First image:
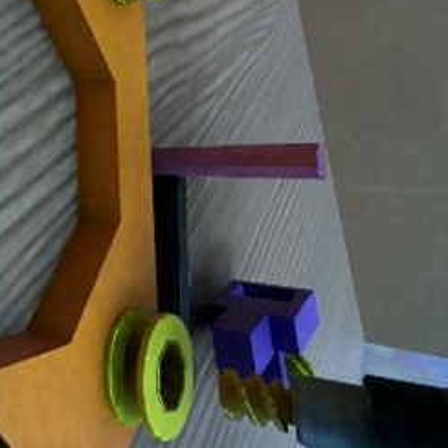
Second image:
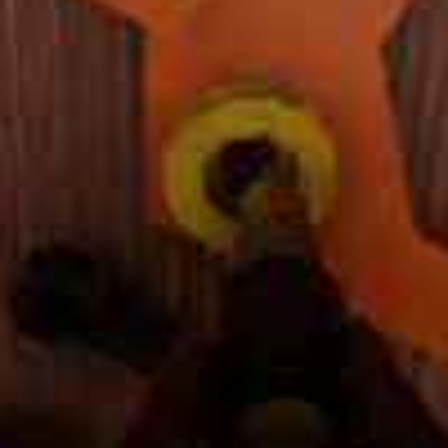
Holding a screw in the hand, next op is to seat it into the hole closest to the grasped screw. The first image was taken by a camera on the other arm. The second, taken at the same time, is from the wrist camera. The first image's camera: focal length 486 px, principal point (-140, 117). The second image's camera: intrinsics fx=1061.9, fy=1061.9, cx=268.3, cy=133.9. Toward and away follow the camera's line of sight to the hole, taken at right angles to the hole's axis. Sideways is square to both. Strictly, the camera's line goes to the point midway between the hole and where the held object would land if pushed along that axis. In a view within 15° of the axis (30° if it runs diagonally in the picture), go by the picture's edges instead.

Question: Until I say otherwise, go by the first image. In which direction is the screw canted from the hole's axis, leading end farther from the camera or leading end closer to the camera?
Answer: Closer
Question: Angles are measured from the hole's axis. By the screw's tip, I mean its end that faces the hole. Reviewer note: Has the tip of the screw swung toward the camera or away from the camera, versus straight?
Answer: The tip has swung 11° toward the camera.
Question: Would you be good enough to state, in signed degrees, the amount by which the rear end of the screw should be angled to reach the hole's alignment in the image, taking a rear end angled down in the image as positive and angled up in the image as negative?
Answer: +5°
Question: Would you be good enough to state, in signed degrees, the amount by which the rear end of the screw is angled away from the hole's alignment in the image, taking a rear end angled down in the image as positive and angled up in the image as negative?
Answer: -5°
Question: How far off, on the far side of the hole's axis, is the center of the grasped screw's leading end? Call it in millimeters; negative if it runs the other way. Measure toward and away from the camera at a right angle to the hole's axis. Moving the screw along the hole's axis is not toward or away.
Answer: -4.2
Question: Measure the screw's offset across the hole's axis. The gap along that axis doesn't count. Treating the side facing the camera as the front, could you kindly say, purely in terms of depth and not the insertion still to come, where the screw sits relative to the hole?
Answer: In front of it
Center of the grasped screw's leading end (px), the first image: (219, 391)
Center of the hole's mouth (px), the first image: (172, 376)
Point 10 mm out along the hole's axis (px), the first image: (213, 388)
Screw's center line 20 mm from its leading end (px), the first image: (324, 414)
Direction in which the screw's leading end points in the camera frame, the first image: [-0.76, 0.08, 0.64]
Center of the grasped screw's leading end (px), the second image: (274, 195)
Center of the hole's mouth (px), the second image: (251, 179)
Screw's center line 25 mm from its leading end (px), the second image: (277, 290)
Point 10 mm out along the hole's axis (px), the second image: (256, 203)
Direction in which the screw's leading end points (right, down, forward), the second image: [-0.02, -0.58, 0.82]
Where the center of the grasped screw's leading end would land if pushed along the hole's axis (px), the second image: (267, 166)
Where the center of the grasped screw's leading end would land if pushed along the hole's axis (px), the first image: (166, 374)
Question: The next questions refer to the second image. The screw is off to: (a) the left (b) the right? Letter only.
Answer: b
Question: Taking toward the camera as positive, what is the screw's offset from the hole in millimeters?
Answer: 2.1 mm
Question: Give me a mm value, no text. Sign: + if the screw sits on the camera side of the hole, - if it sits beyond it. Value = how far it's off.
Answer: 2.1
